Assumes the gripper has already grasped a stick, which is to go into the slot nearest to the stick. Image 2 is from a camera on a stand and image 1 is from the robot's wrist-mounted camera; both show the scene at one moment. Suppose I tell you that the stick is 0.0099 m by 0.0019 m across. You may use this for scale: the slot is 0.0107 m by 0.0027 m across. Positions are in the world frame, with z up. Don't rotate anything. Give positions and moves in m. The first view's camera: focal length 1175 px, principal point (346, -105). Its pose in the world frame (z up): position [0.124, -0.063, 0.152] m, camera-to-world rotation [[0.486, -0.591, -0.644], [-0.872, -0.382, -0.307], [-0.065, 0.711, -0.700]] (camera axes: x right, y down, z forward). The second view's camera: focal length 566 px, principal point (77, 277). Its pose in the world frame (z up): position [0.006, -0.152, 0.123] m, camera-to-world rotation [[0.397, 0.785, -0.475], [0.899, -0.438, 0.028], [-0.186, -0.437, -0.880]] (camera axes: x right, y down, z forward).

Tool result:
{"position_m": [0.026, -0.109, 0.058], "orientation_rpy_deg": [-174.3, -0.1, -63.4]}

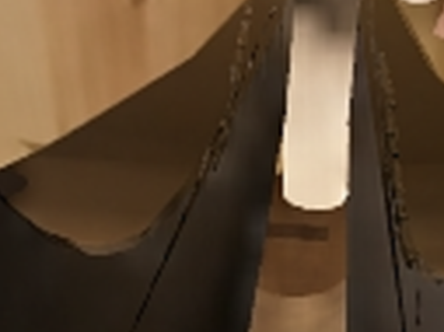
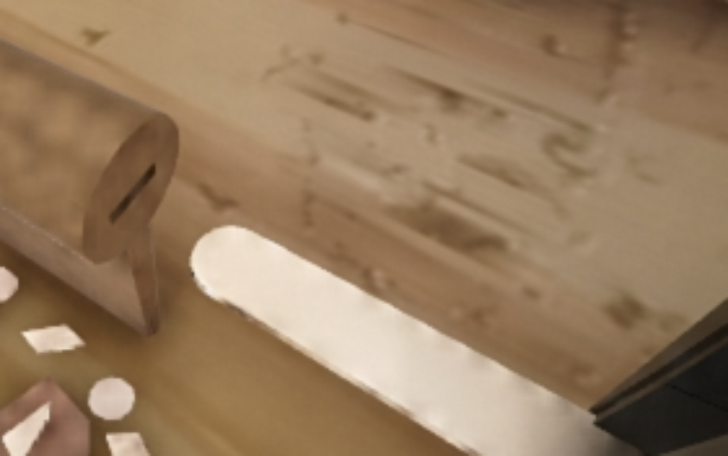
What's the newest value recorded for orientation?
[-174.3, -0.1, -63.4]

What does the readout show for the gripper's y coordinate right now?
-0.109 m
